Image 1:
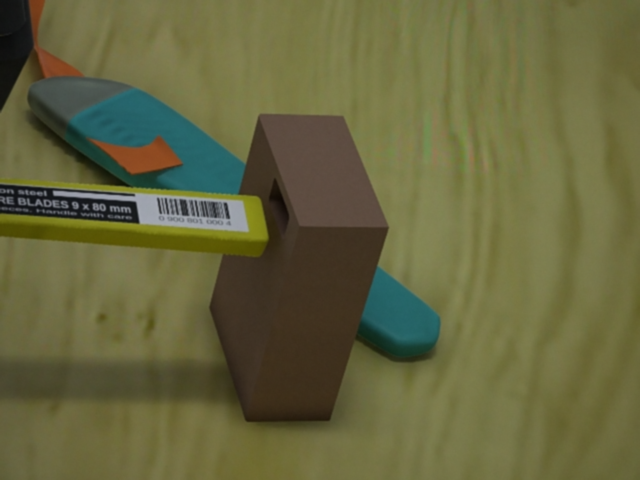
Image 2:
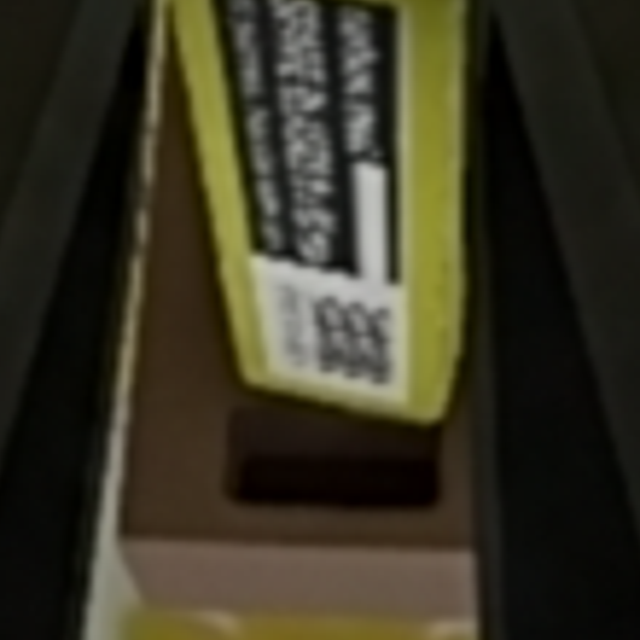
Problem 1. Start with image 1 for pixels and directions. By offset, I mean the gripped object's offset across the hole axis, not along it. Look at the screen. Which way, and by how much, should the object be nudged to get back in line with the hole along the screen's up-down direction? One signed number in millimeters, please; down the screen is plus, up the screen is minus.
-5.2 mm

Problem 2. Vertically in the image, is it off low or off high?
Low

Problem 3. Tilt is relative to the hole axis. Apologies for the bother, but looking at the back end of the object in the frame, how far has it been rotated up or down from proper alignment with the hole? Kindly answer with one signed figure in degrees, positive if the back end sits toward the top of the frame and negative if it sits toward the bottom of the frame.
+3°

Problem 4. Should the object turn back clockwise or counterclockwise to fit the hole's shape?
counterclockwise

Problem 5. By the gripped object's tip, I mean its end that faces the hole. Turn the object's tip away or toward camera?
toward

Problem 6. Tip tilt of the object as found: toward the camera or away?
As found, the tip is tilted 2° away from the camera.

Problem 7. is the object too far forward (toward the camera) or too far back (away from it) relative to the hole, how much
too far back, 6.0 mm

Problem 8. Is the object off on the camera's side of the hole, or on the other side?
the other side
